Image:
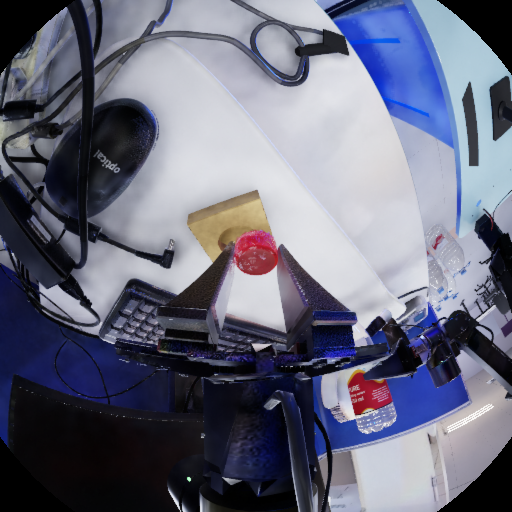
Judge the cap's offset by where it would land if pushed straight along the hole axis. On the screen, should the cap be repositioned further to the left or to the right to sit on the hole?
It should be repositioned further to the left.
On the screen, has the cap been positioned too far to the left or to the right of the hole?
It has been positioned too far to the right.
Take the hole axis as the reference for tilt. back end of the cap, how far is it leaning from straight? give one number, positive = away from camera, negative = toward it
-4°
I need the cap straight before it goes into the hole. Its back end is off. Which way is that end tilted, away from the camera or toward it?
Toward the camera.
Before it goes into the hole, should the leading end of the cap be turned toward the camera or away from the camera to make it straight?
toward
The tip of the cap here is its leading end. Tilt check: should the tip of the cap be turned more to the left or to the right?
left
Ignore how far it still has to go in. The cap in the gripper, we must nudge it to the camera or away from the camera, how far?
Away from the camera, 10.3 mm.
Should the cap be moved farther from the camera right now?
Yes
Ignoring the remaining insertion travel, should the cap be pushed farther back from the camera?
Yes.
